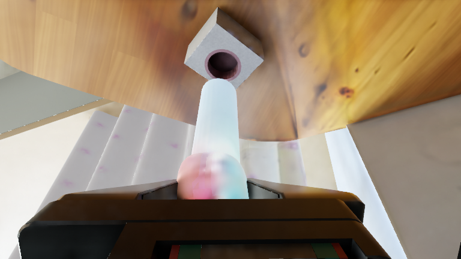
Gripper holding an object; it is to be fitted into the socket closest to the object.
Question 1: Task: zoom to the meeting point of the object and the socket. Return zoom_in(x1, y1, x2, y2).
zoom_in(110, 20, 300, 210)
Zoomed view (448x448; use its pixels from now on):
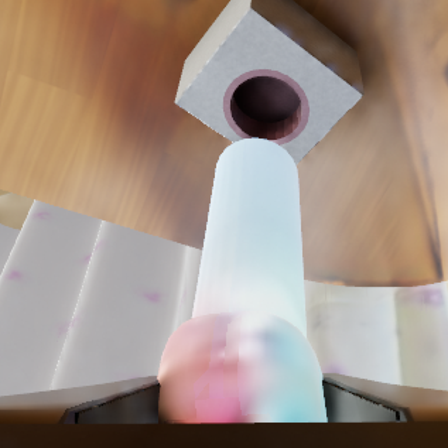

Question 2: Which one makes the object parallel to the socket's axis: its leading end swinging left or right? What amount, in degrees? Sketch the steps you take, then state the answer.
Leading end at (257, 173)
50 mm back along its center line: (250, 270)
If it were straight, that would be at (250, 288)
The difference has a component of 1.5 px left
At about 4.22 px/mm, that's 1.5 / 4.22 = 0.4 mm
Its tail end leans asin(0.4 / 50) = 0° that way
So: 0 degrees

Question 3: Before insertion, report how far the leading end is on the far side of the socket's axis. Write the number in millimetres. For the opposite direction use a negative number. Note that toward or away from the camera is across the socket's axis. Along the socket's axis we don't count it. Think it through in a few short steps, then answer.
Leading end at (257, 173), socket at (266, 109)
Gap along the axis ≈ 50.9 mm
Pushed straight in, it lands at (262, 93)
Its miss has a component of 15.6 px closer to the camera
Scale that way ≈ 2.59 px/mm
Offset = 15.6 / 2.59 = 6.0 mm
So: -6.0

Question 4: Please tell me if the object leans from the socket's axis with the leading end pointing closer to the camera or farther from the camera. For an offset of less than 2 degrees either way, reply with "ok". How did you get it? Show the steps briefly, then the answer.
If it were straight, the object would be seen about 33° from end-on
It's seen about 27° from end-on
Its tail end leans 33 - 27 = 6° closer to the camera, so its leading end points farther from the camera
So: farther

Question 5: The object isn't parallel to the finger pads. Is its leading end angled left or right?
right

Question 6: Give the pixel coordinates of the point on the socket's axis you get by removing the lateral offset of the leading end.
(262, 191)

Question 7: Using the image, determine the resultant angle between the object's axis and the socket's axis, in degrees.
6 degrees
